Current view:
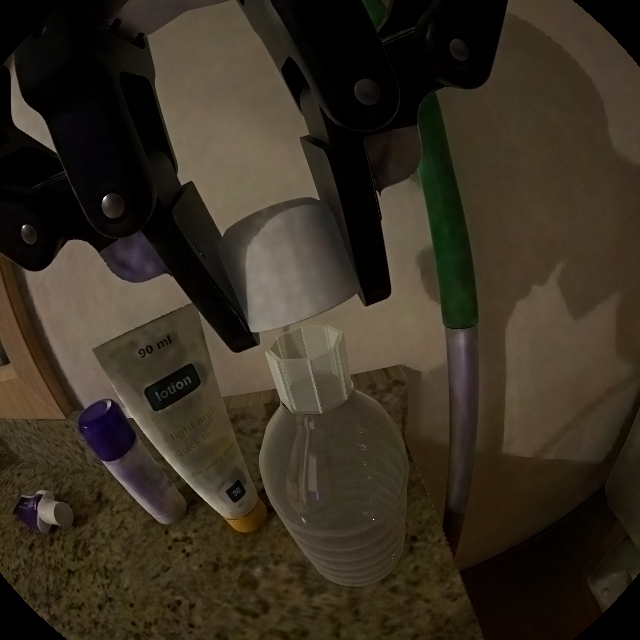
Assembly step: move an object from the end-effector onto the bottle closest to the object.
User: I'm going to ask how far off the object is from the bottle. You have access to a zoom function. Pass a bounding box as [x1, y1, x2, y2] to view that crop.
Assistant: [160, 160, 440, 440]
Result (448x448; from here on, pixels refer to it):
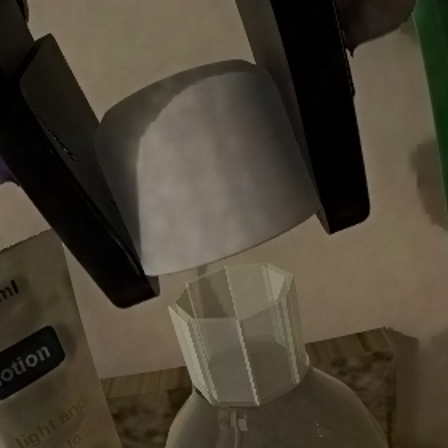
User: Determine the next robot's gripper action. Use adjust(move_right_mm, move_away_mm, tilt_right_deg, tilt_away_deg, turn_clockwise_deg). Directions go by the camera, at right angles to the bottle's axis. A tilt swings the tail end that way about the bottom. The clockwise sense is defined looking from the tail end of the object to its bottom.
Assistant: adjust(-2.0, 10.0, 9, -8, 0)
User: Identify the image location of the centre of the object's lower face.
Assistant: (230, 234)
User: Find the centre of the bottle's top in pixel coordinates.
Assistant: (230, 289)
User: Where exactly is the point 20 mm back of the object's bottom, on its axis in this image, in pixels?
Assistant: (180, 107)
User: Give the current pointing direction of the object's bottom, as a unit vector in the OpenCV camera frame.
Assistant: [0.35, 0.90, 0.25]
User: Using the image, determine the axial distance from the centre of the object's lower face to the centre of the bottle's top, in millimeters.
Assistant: 14 mm
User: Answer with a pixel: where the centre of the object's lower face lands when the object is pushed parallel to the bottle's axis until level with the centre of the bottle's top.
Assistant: (248, 313)
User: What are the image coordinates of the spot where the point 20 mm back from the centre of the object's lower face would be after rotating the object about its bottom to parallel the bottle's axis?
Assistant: (202, 99)
